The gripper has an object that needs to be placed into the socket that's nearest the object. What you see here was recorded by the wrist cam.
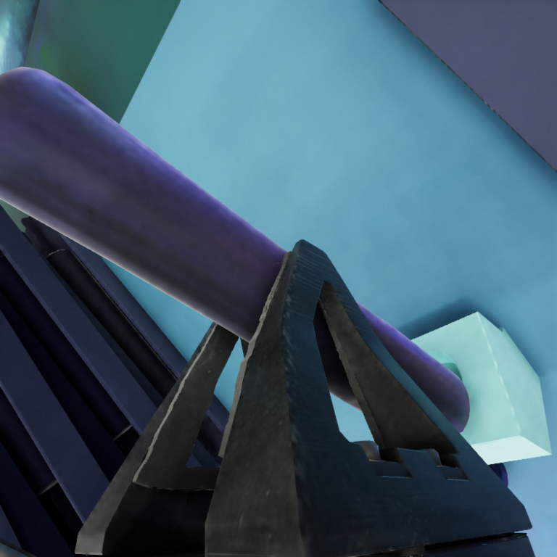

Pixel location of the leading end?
(433, 407)
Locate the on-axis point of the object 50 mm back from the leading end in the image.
(356, 355)
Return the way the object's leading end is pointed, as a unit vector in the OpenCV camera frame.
[0.76, 0.53, 0.38]
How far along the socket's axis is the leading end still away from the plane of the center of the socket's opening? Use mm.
4.7 mm
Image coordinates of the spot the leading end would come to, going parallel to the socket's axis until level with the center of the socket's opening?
(439, 410)
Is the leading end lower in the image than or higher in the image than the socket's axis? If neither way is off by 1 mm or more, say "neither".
lower
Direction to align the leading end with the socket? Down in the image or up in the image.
up
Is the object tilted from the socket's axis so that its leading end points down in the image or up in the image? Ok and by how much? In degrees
down, 3 degrees
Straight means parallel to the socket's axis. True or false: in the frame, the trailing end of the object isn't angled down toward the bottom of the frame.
True
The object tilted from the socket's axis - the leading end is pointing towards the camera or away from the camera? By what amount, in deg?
towards, 3 degrees
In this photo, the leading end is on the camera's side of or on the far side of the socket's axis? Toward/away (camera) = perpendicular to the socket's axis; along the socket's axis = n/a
camera's side
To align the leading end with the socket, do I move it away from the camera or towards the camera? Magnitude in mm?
away, 11.8 mm
